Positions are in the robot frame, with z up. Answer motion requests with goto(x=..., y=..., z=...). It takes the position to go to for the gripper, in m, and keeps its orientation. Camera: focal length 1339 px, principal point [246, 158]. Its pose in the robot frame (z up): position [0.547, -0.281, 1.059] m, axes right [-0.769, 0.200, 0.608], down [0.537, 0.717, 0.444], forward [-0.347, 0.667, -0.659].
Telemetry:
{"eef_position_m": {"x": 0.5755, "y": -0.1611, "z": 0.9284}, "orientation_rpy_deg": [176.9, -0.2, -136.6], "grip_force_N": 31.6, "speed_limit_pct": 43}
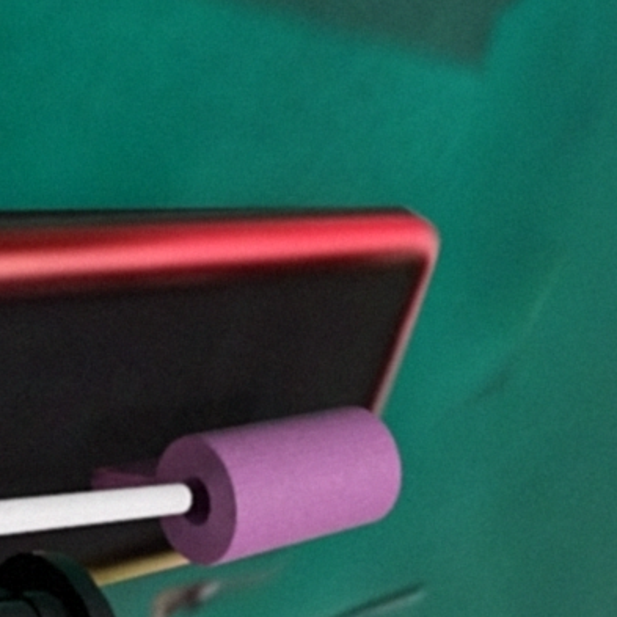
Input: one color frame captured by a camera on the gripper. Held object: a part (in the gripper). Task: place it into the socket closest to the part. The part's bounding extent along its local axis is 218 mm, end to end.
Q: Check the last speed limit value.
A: 43%
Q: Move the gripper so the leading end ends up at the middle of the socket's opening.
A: goto(x=0.5741, y=-0.1594, z=0.9292)
